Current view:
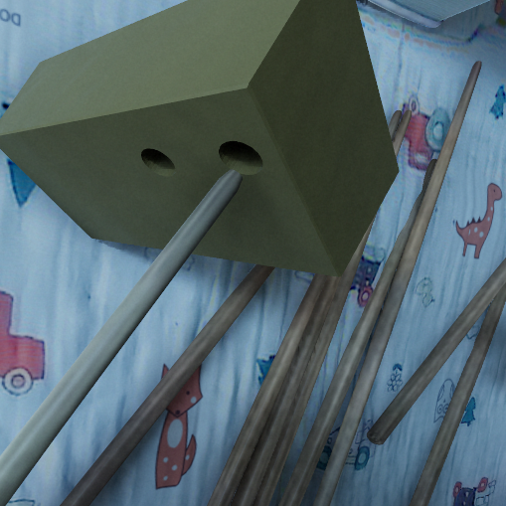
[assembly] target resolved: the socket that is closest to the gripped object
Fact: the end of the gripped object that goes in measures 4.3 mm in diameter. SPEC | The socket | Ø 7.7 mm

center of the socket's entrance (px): (240, 158)
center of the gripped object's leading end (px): (235, 174)
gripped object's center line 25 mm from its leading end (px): (140, 299)
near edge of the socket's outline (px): (248, 145)
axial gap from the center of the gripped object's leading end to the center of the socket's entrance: 3.2 mm
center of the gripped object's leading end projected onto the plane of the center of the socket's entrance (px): (245, 158)

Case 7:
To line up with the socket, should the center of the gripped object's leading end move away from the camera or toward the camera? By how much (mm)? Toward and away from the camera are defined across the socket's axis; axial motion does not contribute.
0.6 mm away

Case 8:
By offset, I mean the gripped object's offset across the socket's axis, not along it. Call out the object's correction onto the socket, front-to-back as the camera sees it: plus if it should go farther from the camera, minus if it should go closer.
+0.6 mm

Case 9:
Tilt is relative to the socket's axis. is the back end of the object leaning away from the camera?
yes

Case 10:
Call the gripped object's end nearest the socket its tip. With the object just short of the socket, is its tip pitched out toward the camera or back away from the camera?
Out toward the camera

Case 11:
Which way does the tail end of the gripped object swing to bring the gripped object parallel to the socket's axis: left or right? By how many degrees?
6° right

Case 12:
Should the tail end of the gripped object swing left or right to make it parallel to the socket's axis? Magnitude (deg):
6° right

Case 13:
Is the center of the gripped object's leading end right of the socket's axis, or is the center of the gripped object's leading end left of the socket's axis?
right

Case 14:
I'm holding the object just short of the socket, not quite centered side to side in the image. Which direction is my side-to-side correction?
Leftward.
